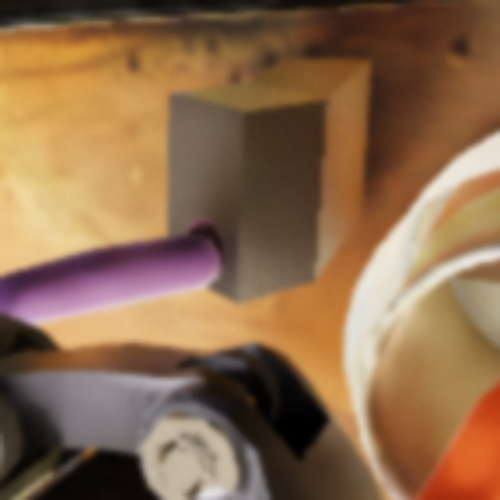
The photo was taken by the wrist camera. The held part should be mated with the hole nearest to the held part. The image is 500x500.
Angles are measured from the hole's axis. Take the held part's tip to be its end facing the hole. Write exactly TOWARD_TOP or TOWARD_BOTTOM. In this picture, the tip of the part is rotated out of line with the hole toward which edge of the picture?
TOWARD_BOTTOM

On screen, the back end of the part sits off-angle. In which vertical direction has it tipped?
Up

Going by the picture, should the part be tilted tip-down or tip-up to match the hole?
tip-up

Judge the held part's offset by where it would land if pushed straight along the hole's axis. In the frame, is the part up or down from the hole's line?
It's down from the line in the frame.

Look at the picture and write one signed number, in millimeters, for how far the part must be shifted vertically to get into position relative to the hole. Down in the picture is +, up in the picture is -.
-2.8 mm

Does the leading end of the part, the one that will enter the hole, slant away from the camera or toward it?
away

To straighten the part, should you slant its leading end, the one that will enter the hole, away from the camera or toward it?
toward

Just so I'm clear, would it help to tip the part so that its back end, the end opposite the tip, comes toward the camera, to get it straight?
No
